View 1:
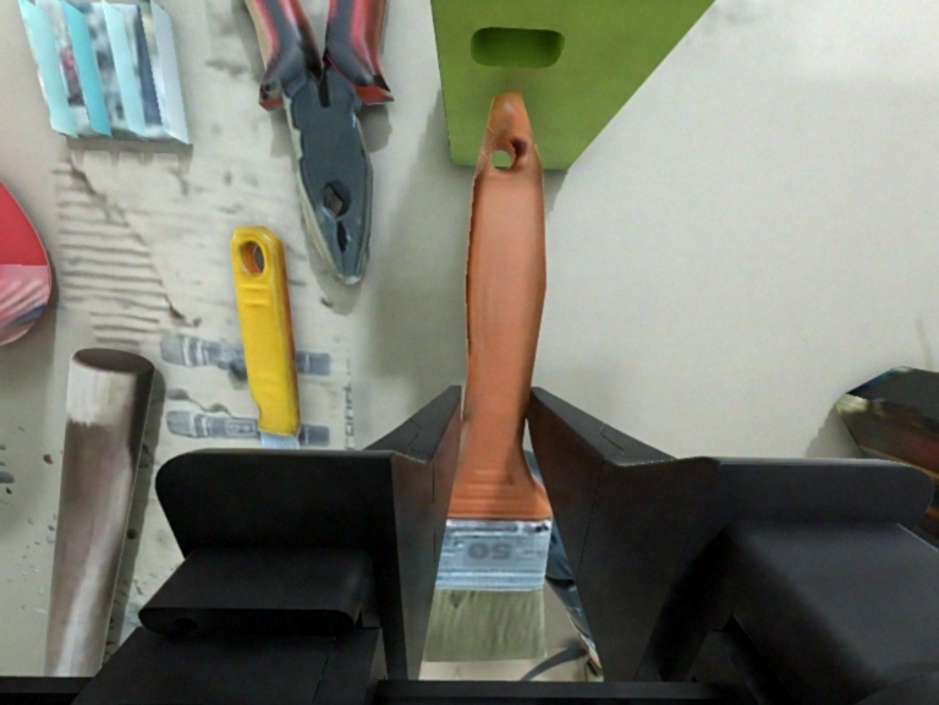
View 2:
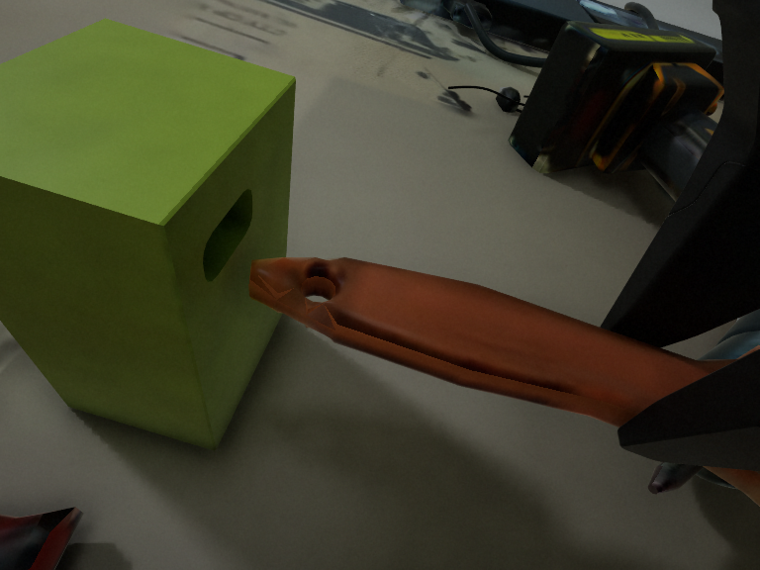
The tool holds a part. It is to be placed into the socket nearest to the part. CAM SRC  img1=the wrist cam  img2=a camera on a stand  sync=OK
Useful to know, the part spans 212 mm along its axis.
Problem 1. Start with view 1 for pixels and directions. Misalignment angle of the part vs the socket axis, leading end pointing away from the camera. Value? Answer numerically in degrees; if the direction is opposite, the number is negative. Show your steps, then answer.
If it were straight, the part would be seen about 62° from end-on
It's seen about 61° from end-on
Its rear end leans 62 - 61 = 1° towards the camera, so its leading end points away from the camera
So: 1
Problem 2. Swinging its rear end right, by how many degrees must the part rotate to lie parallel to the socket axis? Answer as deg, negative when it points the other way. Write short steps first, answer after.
Leading end at [512, 93]
50 mm back along its center line: [501, 271]
If it were straight, that would be at [501, 271]
The difference has a component of 0.1 px right
At about 3.08 px/mm, that's 0.1 / 3.08 = 0.0 mm
Its rear end leans asin(0.0 / 50) = 0° that way
So: 0
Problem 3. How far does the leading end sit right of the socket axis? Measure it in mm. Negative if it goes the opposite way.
-0.4
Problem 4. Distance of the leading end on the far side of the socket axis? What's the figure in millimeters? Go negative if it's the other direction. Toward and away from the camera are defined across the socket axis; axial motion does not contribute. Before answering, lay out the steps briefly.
View 1: leading end at [512, 93], socket at [516, 49]
View 2: leading end at [248, 270], socket at [230, 234]
Let g be the gap along the axis, d the offset away from view 1's camera, and s the offset to the right in view 1
s ≈ -0.4 mm
In view 1 it looks 8.9 mm out along the axis: 0.84 g + 0.54 d = 8.9
In view 2 it looks 7.0 mm across the axis (down is positive): 0.6 d - 0.8 s = 7.0
Solving: g = 3.4 mm, d = 11.1 mm
So: 11.1
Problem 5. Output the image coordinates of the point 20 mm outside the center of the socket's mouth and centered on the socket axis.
[510, 139]
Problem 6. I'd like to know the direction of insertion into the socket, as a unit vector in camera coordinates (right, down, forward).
[0.04, -0.97, -0.22]
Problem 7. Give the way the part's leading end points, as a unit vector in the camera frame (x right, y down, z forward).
[0.04, -0.98, -0.21]
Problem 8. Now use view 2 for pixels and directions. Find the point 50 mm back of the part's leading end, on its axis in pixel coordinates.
[451, 331]
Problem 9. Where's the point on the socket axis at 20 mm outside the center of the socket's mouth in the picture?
[319, 261]
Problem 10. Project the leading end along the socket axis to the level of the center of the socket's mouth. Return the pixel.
[234, 266]
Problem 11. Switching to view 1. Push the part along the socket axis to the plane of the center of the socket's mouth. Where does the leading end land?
[512, 79]
